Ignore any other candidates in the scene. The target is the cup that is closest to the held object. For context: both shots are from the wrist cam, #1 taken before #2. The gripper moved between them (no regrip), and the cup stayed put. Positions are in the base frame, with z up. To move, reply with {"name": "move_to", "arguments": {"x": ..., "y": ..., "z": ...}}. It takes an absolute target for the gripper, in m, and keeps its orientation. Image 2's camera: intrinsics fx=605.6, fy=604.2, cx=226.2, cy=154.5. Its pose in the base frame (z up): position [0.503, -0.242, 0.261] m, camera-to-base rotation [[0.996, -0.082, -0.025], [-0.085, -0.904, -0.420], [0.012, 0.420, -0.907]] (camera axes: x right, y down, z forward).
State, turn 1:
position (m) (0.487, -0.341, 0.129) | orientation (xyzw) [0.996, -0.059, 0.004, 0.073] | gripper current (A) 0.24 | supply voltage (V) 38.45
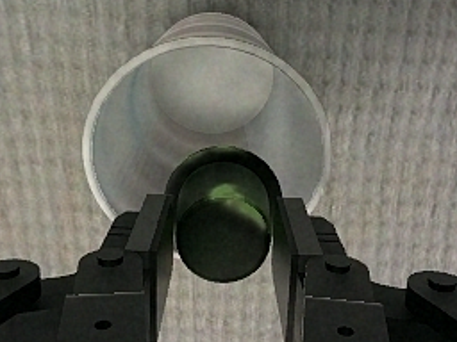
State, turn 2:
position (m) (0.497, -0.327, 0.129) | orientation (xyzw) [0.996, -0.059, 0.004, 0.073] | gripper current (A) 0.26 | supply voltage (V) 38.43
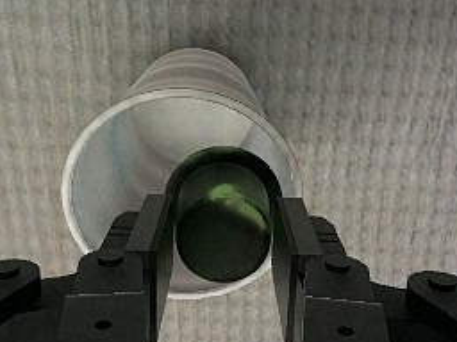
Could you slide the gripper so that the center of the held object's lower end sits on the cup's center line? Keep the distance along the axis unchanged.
{"name": "move_to", "arguments": {"x": 0.484, "y": -0.331, "z": 0.129}}
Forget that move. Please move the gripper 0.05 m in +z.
{"name": "move_to", "arguments": {"x": 0.497, "y": -0.327, "z": 0.179}}
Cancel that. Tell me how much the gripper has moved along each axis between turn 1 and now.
(0.010, 0.014, 0.000)
